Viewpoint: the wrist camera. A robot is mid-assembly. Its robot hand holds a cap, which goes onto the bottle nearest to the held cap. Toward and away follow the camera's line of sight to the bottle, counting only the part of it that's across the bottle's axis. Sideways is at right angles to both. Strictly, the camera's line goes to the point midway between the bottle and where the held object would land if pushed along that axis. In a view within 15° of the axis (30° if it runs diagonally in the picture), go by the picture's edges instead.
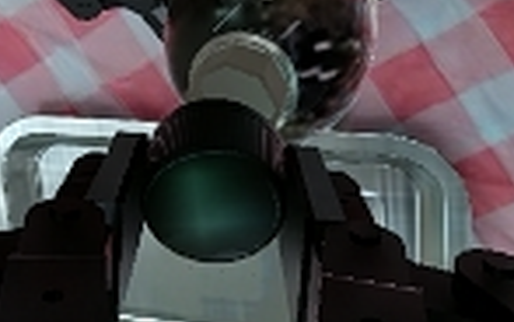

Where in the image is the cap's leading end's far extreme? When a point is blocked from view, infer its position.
(190, 205)

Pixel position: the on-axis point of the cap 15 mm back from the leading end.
(213, 202)

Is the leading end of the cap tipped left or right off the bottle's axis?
Left

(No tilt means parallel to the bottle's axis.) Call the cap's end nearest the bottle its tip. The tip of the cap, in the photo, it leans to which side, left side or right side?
left

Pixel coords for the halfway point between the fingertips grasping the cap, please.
(213, 194)

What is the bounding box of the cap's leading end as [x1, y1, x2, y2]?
[148, 97, 284, 210]

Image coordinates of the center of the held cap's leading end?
(216, 155)

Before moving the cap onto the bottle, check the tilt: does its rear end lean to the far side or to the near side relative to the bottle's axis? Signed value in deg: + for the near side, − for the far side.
-4

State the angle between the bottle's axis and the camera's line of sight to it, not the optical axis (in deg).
27 deg

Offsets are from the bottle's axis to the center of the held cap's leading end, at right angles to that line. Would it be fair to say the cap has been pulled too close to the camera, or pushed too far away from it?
pushed

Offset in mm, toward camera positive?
-3.1 mm

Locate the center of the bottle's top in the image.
(230, 109)

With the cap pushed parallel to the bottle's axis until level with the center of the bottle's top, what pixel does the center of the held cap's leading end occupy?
(231, 123)

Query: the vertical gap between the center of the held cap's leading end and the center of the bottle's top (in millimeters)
16.8 mm

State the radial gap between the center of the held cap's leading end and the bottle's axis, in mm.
3.5 mm
